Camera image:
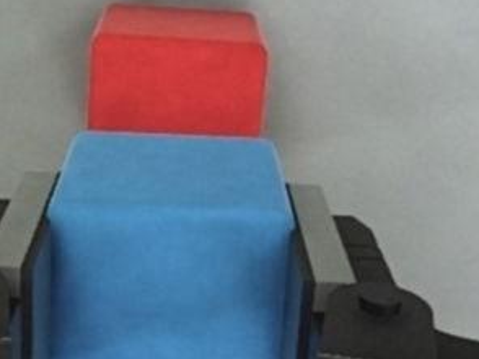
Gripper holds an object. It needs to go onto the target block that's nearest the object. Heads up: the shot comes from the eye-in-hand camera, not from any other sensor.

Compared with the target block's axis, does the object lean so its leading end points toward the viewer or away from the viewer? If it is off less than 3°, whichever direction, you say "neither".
neither

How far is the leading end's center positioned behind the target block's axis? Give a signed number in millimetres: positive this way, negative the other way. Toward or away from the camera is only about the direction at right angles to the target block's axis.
+7.3

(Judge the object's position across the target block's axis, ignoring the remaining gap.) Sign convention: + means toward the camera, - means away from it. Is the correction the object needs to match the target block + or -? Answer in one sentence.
The correction is +.
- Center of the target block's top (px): (173, 136)
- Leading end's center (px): (170, 234)
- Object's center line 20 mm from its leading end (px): (168, 287)
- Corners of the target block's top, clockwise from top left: (92, 37), (268, 49), (251, 229), (84, 219)
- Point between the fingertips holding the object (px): (170, 249)
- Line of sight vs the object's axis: 24°
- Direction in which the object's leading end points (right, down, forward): [0.01, -0.28, 0.96]
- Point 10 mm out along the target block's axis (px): (173, 152)
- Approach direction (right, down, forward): [0.01, -0.28, 0.96]
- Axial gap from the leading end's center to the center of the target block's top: 32.3 mm
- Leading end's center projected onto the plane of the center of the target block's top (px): (173, 169)
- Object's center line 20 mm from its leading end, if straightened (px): (168, 288)
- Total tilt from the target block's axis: 0°
